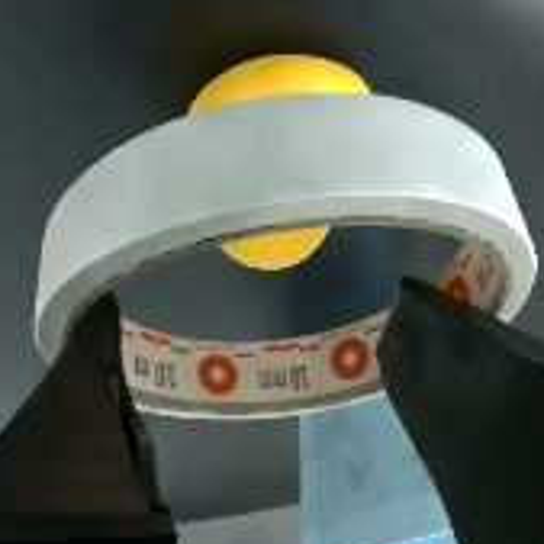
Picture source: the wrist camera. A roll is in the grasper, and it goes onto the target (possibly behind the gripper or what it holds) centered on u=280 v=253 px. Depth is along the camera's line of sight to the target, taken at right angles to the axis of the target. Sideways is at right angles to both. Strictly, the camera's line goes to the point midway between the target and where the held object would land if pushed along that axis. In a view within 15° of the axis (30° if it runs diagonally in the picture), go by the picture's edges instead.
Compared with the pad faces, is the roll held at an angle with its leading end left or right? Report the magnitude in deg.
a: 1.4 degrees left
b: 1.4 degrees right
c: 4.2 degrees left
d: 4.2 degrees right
d
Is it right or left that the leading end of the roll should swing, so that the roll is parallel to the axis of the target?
left
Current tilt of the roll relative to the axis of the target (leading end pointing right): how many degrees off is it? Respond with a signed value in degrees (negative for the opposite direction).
5.0
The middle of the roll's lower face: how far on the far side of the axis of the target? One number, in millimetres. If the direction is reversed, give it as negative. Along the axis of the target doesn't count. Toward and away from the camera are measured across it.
-6
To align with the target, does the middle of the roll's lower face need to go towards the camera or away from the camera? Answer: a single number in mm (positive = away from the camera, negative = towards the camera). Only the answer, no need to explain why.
6
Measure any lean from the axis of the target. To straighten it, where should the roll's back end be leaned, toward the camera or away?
It should be leaned toward the camera.
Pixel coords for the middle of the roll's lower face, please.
(279, 258)
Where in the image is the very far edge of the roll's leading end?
(301, 347)
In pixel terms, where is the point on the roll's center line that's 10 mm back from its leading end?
(285, 306)
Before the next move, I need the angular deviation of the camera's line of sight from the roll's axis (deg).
59.8
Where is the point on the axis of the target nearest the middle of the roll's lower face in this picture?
(286, 276)
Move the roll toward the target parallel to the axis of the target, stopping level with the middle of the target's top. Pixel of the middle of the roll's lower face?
(273, 235)
